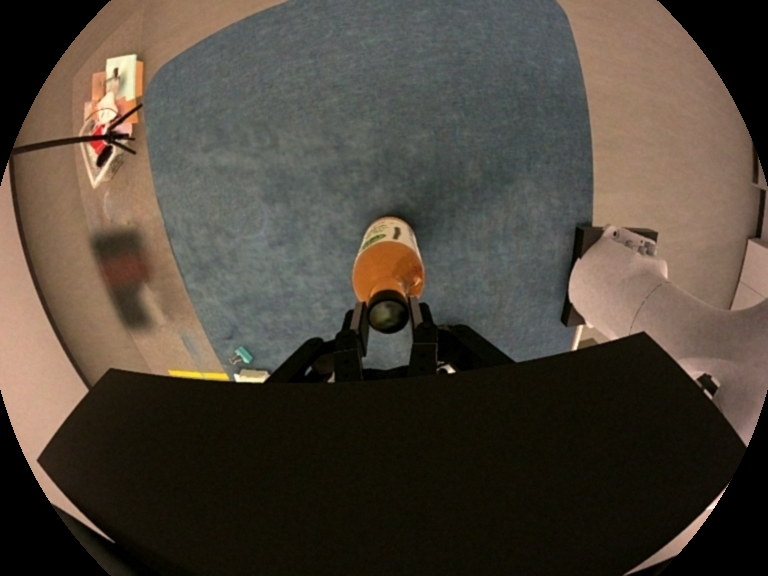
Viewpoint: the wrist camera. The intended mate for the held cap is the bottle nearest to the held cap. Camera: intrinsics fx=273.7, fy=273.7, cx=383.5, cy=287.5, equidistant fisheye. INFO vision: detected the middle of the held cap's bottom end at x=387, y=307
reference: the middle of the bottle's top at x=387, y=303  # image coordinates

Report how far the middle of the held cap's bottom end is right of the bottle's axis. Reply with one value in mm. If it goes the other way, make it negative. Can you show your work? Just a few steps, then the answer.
Leading end at x=387, y=307, bottle at x=387, y=303
Gap along the axis ≈ 1.9 mm
Pushed straight on, it lands at x=387, y=305
Its miss has a component of 0.5 px right
Scale that way ≈ 1.35 px/mm
Offset = 0.5 / 1.35 = 0.4 mm
=> 0.4

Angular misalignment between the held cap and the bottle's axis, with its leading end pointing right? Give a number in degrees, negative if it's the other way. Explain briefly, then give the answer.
Leading end at x=387, y=307
10 mm back along its center line: x=387, y=314
If it were straight, that would be at x=387, y=313
The difference has a component of 0.0 px right
At about 1.42 px/mm, that's 0.0 / 1.42 = 0.0 mm
Its tail end leans asin(0.0 / 10) = 0° that way
=> 0

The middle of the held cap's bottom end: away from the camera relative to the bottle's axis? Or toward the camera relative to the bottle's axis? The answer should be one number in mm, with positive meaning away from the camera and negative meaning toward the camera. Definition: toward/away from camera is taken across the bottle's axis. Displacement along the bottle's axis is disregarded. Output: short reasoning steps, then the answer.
Leading end at x=387, y=307, bottle at x=387, y=303
Gap along the axis ≈ 1.9 mm
Pushed straight on, it lands at x=387, y=305
Its miss has a component of 2.0 px away from the camera
Scale that way ≈ 1.19 px/mm
Offset = 2.0 / 1.19 = 1.7 mm
=> 1.7
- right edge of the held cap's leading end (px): x=408, y=307
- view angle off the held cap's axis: 30°
